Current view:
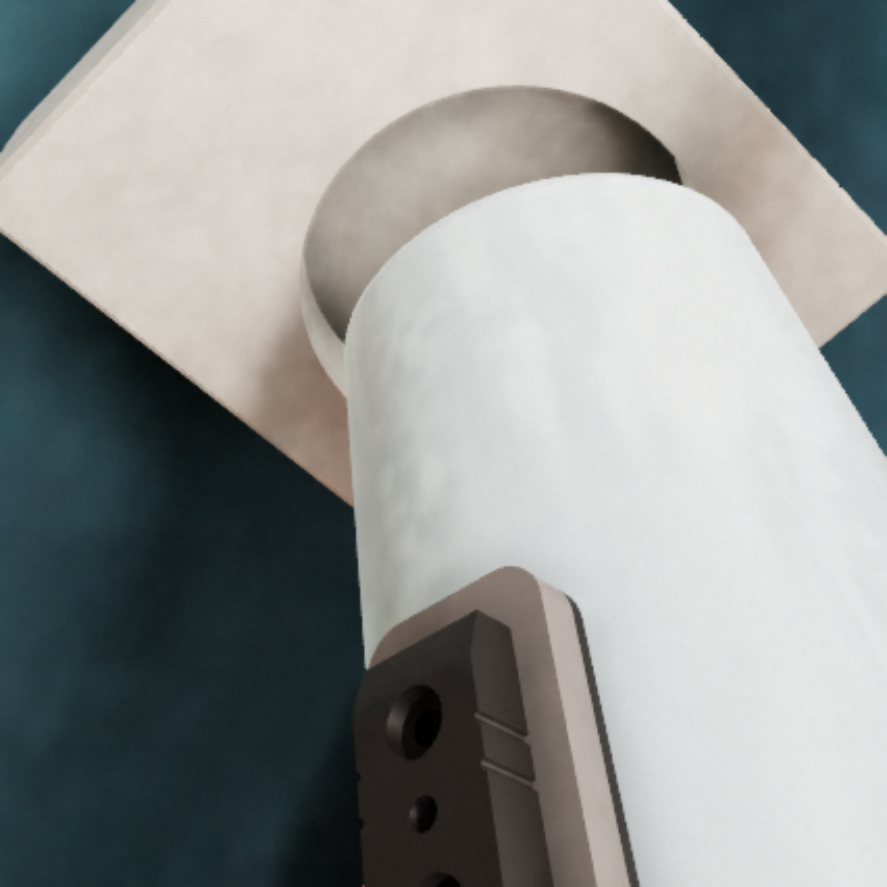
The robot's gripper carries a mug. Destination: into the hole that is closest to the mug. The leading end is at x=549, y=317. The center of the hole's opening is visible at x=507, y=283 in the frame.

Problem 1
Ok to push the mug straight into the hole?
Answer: No. Swing the mug's tail end 24 degrees closer to the camera, pivoting on its leading end. Shift the mug 4.9 mm left. Then guide it straight in.

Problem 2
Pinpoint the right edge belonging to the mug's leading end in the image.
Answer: x=749, y=258

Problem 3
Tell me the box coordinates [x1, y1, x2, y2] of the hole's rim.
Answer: [299, 85, 710, 458]

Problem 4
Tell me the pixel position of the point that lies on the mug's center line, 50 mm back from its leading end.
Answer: x=648, y=624

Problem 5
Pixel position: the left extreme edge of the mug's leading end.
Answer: x=352, y=375

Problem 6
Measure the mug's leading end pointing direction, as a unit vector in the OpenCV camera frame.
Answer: [-0.19, -0.71, 0.68]

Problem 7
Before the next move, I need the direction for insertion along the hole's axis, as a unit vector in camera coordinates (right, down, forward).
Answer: [-0.06, -0.40, 0.91]

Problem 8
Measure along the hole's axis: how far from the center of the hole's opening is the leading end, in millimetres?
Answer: 14.1 mm

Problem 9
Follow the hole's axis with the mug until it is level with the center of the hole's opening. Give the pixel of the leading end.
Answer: x=537, y=276

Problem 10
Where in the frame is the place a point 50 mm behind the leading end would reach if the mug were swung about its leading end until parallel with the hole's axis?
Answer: x=611, y=520

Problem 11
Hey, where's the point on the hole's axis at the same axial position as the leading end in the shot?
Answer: x=517, y=325
